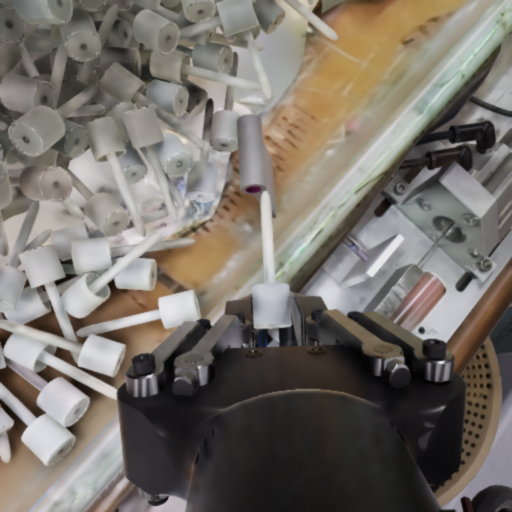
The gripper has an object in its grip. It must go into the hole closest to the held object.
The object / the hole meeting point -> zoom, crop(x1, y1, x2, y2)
crop(190, 180, 290, 280)
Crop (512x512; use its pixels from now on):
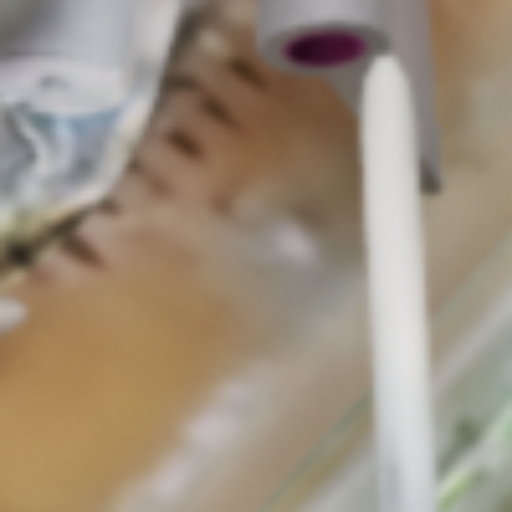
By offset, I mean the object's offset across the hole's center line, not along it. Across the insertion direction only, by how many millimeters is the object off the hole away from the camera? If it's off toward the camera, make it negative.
-3.1 mm
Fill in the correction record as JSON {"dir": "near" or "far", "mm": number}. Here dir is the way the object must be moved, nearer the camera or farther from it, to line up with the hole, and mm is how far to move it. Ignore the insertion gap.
{"dir": "far", "mm": 3.1}
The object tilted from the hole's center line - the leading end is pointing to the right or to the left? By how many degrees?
1° right
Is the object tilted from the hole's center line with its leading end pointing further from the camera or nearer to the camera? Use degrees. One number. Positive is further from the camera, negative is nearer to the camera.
-1
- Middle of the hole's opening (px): (325, 49)
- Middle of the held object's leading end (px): (384, 56)
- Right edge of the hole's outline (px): (362, 47)
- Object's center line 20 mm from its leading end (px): (394, 234)
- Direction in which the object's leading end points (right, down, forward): [-0.05, -0.97, 0.24]
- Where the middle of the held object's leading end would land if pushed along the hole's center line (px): (383, 33)
